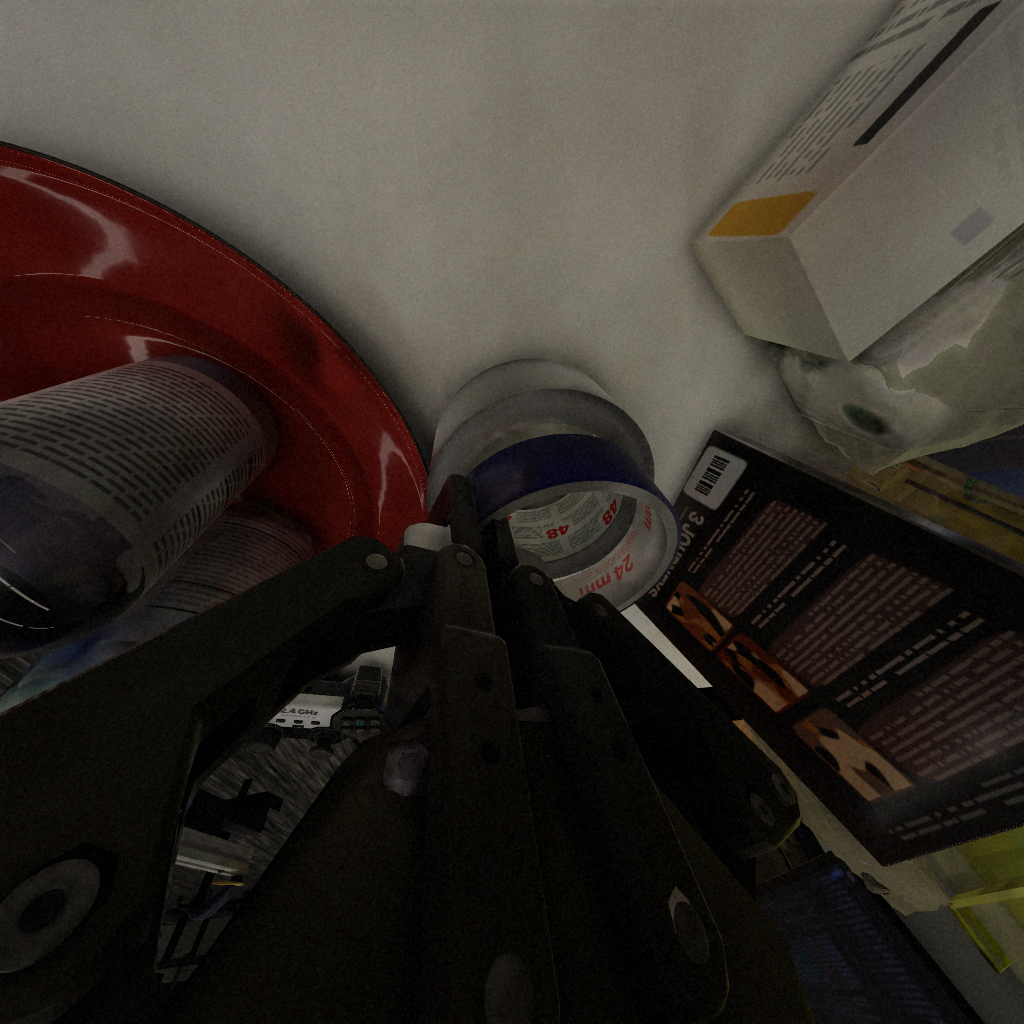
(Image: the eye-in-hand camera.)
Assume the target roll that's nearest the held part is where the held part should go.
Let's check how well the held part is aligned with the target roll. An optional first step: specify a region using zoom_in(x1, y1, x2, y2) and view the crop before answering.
zoom_in(410, 300, 830, 720)
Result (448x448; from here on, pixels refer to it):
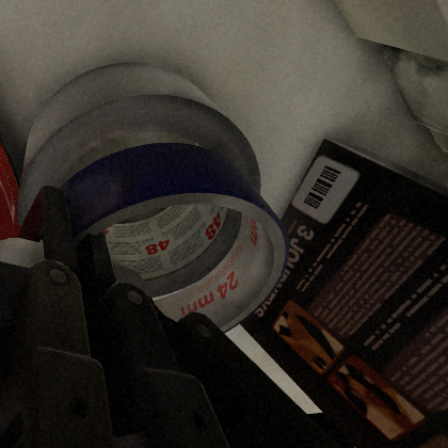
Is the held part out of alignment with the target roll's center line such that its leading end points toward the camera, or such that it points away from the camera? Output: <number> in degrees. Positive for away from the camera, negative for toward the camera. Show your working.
If it were straight, the held part would be seen about 40° from end-on
It's seen about 47° from end-on
Its tail end leans 47 - 40 = 7° away from the camera, so its leading end points toward the camera
Answer: -7
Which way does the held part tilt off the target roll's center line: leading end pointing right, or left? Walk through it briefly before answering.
Leading end at (146, 242)
20 mm back along its center line: (160, 282)
If it were straight, that would be at (157, 278)
The difference has a component of 2.1 px right
At about 2.89 px/mm, that's 2.1 / 2.89 = 0.7 mm
Its tail end leans asin(0.7 / 20) = 2° that way, so its leading end points left
Answer: left
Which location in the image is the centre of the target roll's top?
(141, 216)
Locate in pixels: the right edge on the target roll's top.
(262, 180)
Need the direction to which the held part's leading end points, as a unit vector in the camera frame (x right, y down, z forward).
[-0.17, -0.66, 0.74]
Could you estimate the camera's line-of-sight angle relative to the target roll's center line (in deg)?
36°
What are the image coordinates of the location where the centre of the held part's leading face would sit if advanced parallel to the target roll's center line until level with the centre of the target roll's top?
(139, 217)
